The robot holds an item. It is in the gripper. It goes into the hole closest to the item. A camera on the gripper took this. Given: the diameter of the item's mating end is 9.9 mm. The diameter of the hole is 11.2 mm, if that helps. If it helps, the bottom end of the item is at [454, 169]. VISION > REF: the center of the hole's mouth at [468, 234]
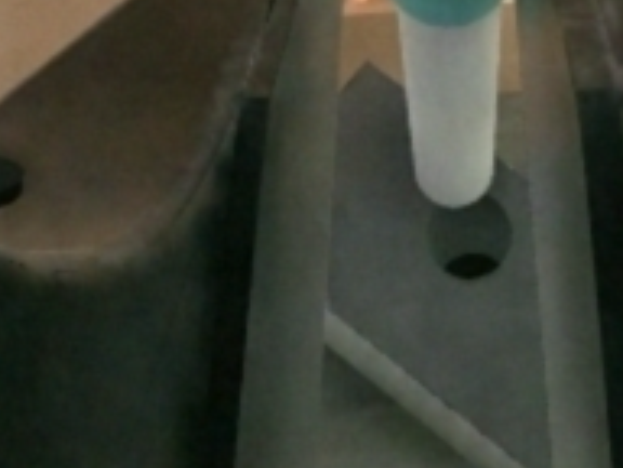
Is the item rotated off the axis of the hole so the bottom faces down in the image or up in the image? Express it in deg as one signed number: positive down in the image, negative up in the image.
-2
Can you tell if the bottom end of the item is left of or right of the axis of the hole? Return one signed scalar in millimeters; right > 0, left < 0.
-2
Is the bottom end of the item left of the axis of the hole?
Yes
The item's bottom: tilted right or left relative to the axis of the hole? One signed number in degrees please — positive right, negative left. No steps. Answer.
-1
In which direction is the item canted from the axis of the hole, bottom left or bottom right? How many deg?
Left, 1 degree
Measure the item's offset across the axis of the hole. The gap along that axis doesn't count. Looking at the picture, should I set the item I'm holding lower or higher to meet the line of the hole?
lower
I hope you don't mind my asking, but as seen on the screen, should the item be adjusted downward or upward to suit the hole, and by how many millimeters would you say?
Downward, 8 mm
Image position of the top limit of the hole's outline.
[468, 190]
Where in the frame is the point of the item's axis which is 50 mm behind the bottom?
[450, 61]
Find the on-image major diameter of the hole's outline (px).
89 px
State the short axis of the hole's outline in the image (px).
87 px
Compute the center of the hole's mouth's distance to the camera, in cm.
24.5 cm
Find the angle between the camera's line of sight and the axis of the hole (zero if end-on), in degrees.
12 degrees
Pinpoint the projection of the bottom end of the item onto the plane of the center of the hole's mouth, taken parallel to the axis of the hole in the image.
[454, 174]
